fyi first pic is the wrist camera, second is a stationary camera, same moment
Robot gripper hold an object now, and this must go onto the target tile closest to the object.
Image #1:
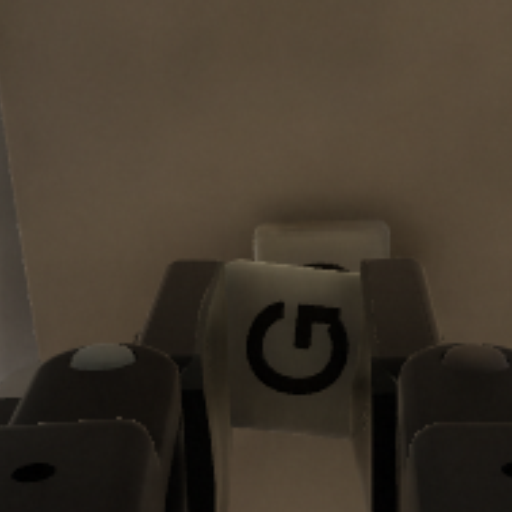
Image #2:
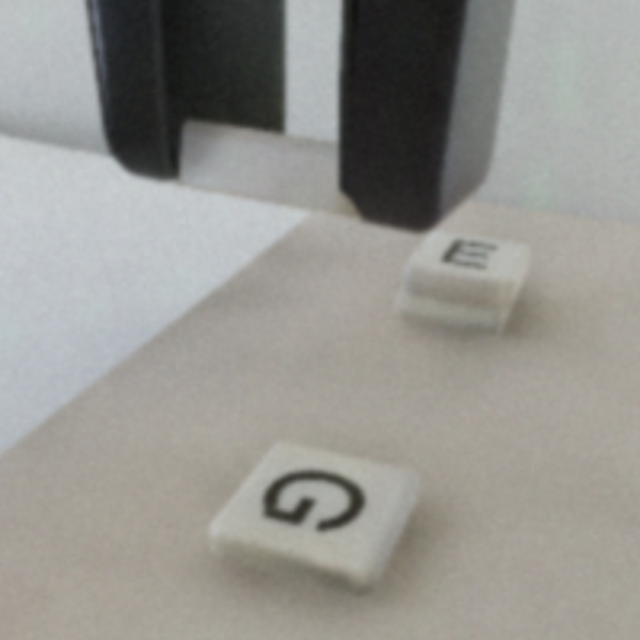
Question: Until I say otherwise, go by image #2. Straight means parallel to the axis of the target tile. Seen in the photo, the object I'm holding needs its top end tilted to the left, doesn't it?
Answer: Yes
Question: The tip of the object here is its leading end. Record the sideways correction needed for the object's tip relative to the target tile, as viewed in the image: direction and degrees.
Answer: Right, 9°
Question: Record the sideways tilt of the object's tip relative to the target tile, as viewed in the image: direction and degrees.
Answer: Left, 9°
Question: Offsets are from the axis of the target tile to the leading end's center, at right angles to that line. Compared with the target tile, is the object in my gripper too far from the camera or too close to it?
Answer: It's too far from the camera.
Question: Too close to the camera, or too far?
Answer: Too far.
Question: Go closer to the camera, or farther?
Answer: Closer.
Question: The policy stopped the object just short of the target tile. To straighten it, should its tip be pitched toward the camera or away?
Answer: Its tip should be pitched away from the camera.
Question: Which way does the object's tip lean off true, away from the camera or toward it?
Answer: Toward
